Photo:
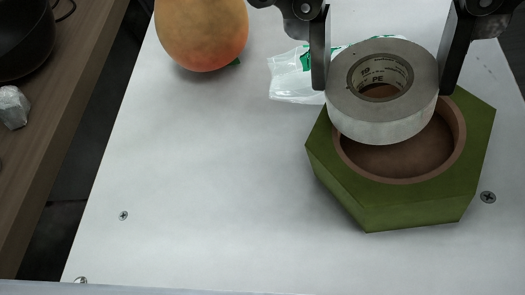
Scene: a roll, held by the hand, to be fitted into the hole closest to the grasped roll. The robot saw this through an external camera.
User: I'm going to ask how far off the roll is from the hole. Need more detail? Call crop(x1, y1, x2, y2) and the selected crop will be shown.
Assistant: crop(250, 0, 500, 250)
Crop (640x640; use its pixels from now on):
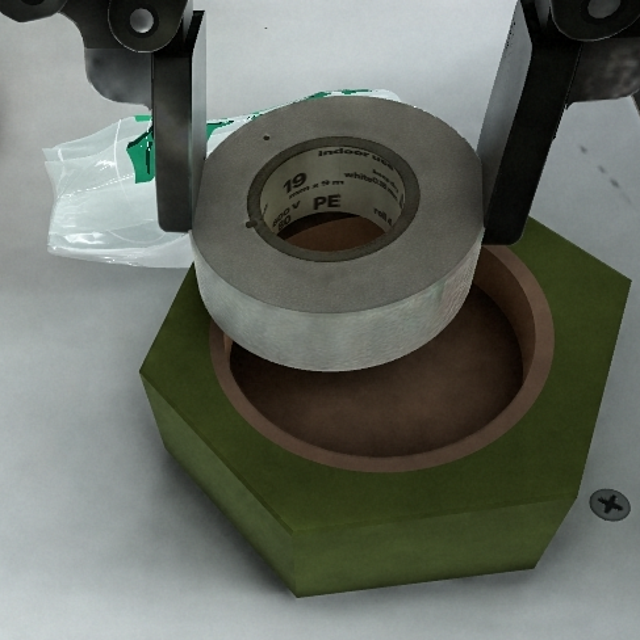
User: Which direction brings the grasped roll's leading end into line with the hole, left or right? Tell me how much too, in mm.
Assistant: right, 9 mm
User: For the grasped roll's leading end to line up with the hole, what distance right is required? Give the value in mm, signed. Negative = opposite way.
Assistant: 9
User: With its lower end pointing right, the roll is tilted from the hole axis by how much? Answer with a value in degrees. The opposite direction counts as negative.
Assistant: -1
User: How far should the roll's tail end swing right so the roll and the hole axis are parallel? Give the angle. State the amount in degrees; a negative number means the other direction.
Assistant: -1
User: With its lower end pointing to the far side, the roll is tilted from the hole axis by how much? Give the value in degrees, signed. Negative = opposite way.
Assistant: 1
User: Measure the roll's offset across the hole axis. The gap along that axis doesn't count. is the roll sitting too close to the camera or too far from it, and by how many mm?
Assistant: too far from the camera, 16 mm
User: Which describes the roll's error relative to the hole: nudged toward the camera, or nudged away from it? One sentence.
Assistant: It's nudged away from the camera.
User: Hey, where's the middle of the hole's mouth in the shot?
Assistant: (371, 326)
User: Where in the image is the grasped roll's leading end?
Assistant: (328, 260)
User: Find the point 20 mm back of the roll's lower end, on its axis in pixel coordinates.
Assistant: (330, 196)
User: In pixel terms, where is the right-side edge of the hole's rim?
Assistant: (535, 329)
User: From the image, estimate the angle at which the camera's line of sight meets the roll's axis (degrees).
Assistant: 37°
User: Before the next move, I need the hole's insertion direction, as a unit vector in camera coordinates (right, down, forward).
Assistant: [0.28, 0.51, 0.82]
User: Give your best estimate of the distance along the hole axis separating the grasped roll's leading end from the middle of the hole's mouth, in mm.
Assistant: 1 mm
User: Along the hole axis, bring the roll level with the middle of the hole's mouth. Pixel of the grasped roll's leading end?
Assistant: (328, 263)
